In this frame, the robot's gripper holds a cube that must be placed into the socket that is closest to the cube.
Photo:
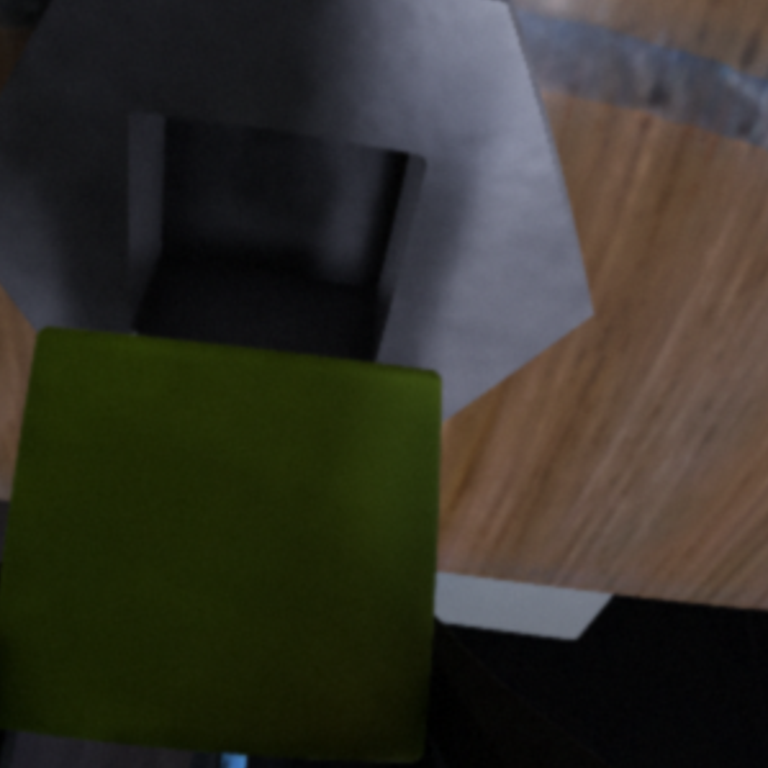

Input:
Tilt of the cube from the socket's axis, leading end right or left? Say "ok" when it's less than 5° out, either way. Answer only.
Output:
left
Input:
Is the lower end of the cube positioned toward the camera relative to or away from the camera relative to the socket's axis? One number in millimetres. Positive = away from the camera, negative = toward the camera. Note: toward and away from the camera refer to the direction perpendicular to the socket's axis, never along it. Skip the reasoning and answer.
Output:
-1
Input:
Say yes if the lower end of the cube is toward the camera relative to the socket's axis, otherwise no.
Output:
yes
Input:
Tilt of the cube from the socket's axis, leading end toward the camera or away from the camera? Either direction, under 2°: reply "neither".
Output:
toward
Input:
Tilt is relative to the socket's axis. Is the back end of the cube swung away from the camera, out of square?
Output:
Yes
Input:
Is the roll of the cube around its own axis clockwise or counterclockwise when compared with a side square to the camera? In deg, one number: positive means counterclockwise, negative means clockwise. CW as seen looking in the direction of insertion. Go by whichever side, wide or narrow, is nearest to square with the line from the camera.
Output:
-3
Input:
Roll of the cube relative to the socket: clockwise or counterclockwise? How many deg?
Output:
clockwise, 4°
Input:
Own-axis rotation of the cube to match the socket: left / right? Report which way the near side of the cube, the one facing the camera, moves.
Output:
left
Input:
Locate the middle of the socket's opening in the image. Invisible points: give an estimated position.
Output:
(262, 252)
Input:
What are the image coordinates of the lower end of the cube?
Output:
(227, 402)
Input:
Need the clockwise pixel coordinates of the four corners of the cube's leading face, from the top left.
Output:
(36, 321), (445, 367), (354, 456), (77, 426)
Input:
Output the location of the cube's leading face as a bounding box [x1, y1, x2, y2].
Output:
[36, 321, 445, 456]
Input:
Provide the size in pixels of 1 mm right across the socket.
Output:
4.8
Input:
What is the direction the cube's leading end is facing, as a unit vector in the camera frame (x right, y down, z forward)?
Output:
[0.09, -0.96, 0.26]
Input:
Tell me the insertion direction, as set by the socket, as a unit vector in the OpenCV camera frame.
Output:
[0.16, -0.73, 0.67]
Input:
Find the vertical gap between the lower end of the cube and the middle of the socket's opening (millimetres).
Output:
45 mm
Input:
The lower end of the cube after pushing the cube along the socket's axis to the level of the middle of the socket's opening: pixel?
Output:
(264, 248)
